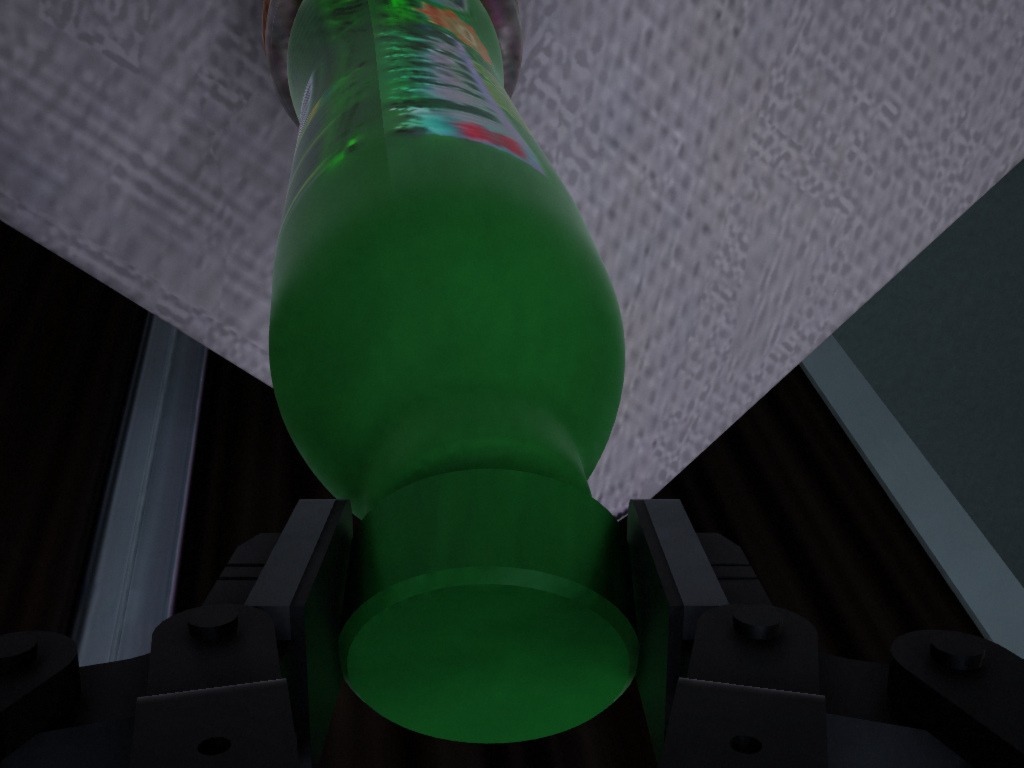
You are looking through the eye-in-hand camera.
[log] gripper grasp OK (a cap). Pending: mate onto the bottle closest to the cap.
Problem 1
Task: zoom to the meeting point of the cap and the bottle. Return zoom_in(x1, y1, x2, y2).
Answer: zoom_in(190, 230, 690, 730)
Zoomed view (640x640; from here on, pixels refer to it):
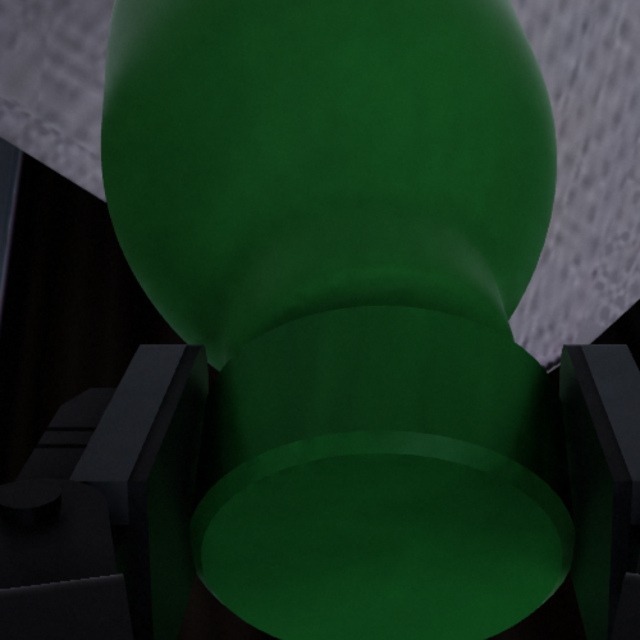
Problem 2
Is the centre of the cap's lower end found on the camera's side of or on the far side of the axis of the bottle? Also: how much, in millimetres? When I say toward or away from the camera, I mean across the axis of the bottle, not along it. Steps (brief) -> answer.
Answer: Leading end at (383, 428), bottle at (376, 396)
Gap along the axis ≈ 5.1 mm
Pushed straight on, it lands at (378, 398)
Its miss has a component of 2.0 px away from the camera
Scale that way ≈ 6.6 px/mm
Offset = 2.0 / 6.6 = 0.3 mm
=> far side, 0.3 mm
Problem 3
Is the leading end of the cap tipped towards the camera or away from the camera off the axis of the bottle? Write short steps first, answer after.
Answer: If it were straight, the cap would be seen about 43° from end-on
It's seen about 52° from end-on
Its tail end leans 52 - 43 = 9° away from the camera, so its leading end points towards the camera
=> towards
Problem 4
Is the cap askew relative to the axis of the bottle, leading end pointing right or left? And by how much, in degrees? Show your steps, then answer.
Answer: Leading end at (383, 428)
10 mm back along its center line: (382, 502)
If it were straight, that would be at (396, 491)
The difference has a component of 14.9 px left
At about 9.43 px/mm, that's 14.9 / 9.43 = 1.6 mm
Its tail end leans asin(1.6 / 10) = 9° that way, so its leading end points right
=> right, 9 degrees
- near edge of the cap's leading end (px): (356, 306)
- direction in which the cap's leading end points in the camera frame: [0.00, -0.68, 0.74]
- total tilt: 12 degrees
